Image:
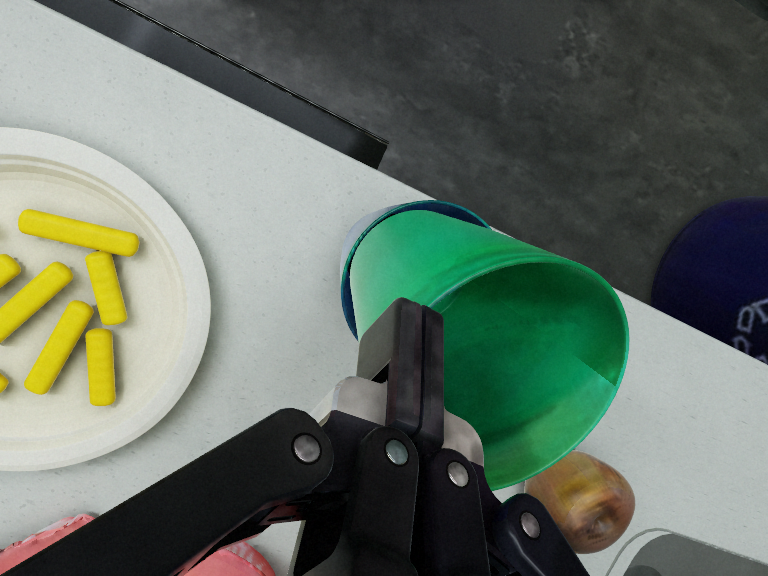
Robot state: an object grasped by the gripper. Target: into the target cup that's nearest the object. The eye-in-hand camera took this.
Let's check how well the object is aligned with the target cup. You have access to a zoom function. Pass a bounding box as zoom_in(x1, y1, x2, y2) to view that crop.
zoom_in(120, 30, 560, 470)
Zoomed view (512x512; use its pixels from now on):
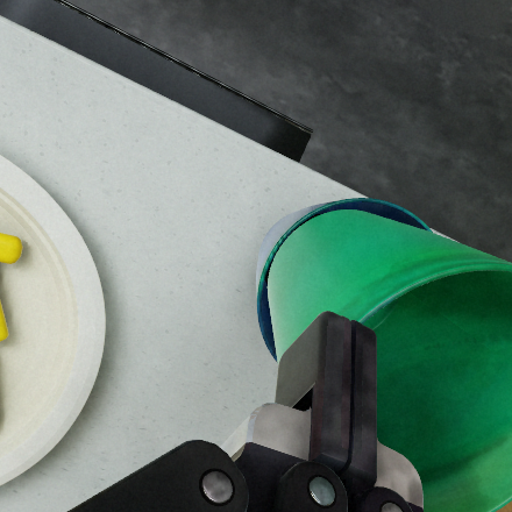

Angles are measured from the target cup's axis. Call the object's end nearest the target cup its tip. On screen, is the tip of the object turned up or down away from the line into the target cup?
up

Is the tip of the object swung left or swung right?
It's swung left.

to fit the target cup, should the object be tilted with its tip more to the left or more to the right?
right

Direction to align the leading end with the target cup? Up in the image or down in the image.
Down

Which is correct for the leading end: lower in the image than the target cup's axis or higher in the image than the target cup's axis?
Higher

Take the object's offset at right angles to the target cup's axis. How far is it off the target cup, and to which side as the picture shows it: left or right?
14.1 mm to the left

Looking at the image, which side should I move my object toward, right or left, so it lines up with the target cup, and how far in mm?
Right, 14.1 mm

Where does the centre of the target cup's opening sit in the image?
(358, 300)

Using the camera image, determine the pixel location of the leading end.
(338, 279)

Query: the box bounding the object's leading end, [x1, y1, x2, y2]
[266, 208, 406, 345]

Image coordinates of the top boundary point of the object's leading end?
(344, 208)

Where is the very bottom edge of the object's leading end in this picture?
(333, 345)

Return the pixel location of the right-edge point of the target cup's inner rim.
(449, 295)

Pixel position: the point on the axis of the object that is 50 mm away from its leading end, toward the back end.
(398, 349)

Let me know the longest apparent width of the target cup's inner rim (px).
197 px

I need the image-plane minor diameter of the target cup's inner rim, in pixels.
181 px

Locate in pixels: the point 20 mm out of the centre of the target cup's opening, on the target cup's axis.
(374, 314)

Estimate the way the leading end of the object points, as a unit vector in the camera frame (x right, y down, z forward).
[-0.30, -0.42, 0.86]

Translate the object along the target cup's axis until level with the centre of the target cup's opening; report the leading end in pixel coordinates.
(322, 267)

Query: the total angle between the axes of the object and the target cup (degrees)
12°
